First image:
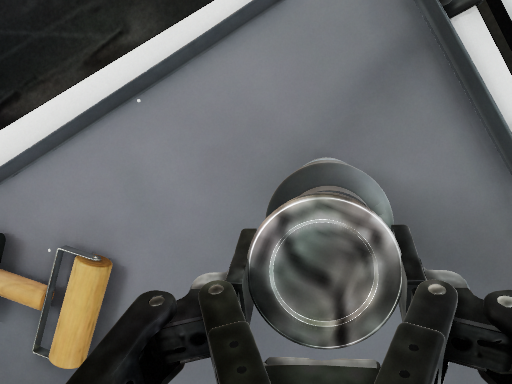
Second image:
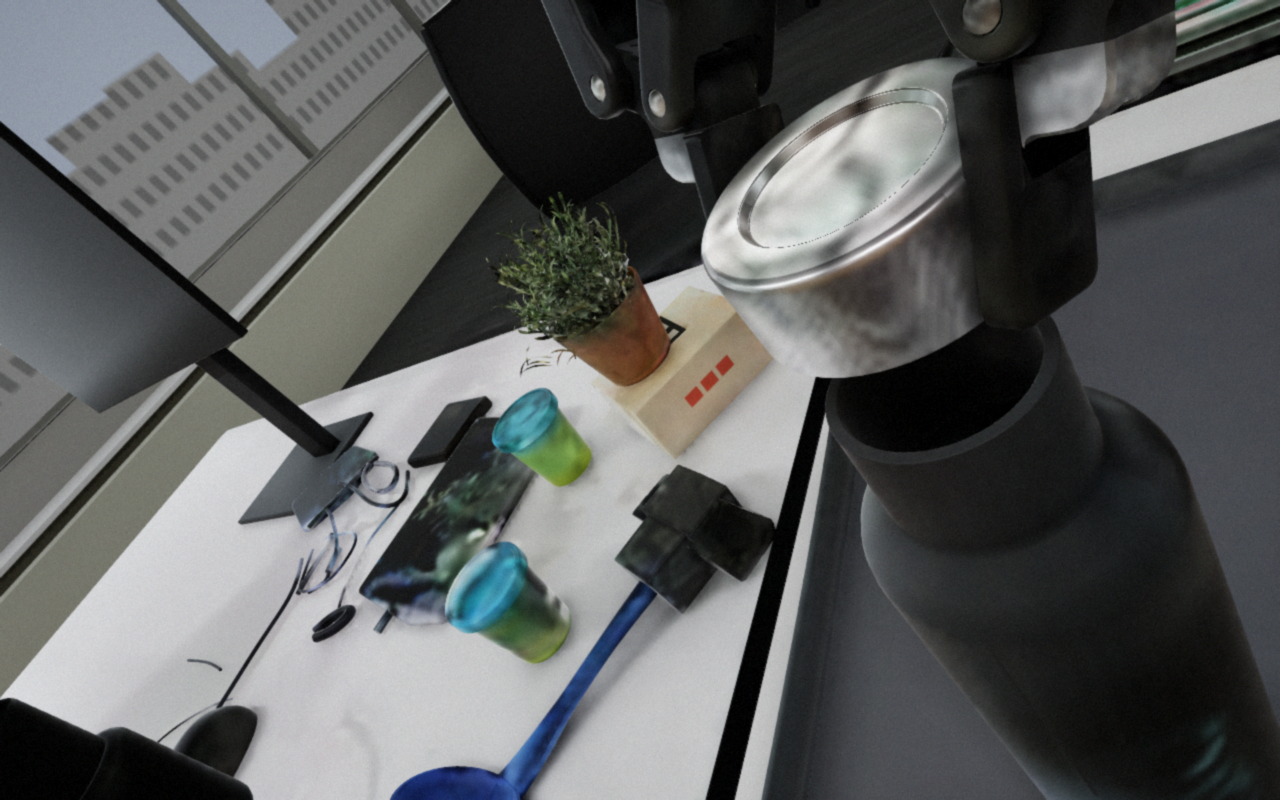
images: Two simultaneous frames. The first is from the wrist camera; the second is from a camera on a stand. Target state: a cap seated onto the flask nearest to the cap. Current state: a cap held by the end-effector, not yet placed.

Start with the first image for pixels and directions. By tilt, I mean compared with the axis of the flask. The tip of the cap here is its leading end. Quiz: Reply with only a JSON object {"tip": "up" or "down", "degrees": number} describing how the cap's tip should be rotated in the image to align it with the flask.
{"tip": "up", "degrees": 3}
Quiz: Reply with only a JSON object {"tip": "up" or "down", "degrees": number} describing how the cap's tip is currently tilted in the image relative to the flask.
{"tip": "down", "degrees": 3}
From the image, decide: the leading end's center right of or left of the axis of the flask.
Left
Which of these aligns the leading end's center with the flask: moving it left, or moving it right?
Right
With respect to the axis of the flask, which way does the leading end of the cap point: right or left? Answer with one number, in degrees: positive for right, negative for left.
0
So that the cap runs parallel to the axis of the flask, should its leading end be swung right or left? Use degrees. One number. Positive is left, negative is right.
0
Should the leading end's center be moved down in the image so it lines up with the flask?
No
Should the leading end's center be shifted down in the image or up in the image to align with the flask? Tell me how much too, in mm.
Up, 2.3 mm
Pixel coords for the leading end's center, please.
(323, 260)
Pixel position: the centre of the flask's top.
(329, 242)
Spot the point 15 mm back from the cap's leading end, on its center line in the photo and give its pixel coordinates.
(323, 268)
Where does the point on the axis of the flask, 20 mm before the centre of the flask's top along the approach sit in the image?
(329, 251)
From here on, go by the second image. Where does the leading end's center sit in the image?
(892, 263)
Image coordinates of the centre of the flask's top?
(932, 370)
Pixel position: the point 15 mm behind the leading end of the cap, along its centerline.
(856, 202)
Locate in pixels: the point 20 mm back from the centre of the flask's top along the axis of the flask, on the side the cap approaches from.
(893, 301)
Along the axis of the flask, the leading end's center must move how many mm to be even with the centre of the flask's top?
28.1 mm
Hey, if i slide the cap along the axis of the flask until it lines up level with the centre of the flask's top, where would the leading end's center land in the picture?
(948, 364)
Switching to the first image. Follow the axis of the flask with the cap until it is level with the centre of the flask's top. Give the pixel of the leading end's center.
(323, 246)
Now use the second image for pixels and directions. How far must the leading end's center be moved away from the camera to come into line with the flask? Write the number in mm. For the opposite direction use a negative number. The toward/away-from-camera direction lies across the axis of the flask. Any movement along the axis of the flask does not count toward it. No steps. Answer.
0.5
